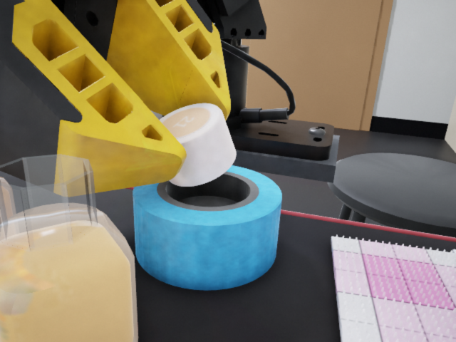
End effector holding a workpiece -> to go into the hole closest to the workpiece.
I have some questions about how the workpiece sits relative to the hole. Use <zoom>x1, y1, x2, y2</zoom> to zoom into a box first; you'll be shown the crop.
<zoom>80, 30, 270, 220</zoom>
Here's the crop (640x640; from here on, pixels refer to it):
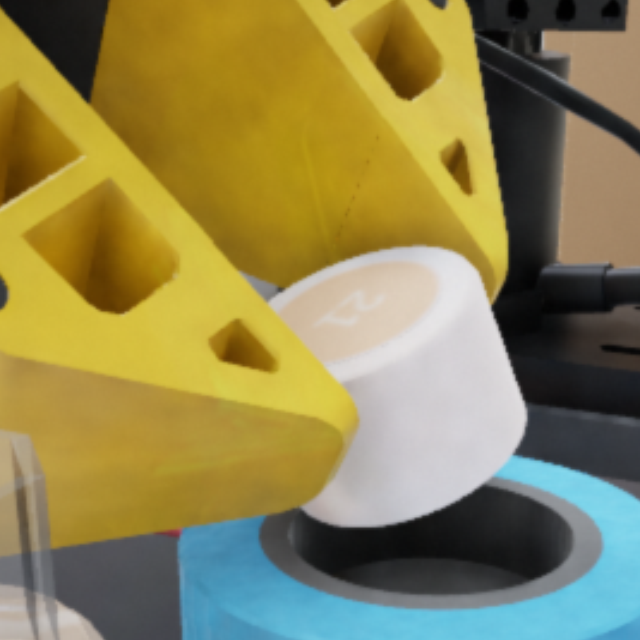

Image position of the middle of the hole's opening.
(432, 531)

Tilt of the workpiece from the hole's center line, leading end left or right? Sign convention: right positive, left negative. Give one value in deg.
+20

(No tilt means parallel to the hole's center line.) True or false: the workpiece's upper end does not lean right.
true

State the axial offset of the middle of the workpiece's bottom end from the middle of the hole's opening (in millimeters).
10.6 mm

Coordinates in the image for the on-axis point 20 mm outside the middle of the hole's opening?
(437, 369)

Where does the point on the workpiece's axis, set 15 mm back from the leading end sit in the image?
(363, 340)

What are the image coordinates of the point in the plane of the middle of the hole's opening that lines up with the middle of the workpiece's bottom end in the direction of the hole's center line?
(407, 532)

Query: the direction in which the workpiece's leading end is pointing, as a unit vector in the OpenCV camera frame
[0.29, 0.77, 0.57]

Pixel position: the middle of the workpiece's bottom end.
(409, 448)

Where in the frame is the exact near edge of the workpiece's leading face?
(417, 520)

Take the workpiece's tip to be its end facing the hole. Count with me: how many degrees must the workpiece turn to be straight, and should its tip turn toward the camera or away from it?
15 degrees, toward the camera.

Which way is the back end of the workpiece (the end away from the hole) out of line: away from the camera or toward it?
Toward it

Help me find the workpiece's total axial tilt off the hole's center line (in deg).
25°
